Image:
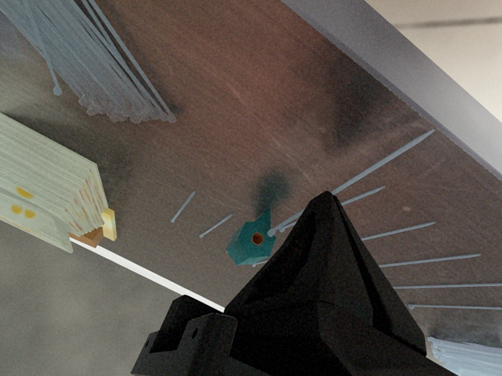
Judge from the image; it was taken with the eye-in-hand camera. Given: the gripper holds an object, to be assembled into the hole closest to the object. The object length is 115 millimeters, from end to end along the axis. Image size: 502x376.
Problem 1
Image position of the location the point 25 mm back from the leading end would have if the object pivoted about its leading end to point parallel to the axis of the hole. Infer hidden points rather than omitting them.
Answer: [284, 224]
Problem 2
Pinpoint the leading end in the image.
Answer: [268, 234]
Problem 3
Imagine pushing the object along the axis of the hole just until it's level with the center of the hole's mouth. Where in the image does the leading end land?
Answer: [257, 242]
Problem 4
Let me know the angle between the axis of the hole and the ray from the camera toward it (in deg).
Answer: 24
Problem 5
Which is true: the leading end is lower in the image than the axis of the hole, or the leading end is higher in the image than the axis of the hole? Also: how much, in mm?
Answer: 2.7 mm lower
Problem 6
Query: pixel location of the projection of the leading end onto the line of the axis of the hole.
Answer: [269, 230]
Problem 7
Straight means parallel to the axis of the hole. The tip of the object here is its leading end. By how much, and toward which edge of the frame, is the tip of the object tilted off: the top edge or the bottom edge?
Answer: 8° toward the bottom edge
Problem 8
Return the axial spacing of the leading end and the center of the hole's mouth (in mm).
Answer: 23.7
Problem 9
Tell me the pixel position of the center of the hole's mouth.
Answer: [257, 238]
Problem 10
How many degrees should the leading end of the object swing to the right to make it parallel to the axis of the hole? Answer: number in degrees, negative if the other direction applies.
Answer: +13
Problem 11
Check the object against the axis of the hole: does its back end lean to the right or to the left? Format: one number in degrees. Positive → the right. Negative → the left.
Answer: +13
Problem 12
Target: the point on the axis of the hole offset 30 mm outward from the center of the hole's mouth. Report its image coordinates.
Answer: [272, 228]
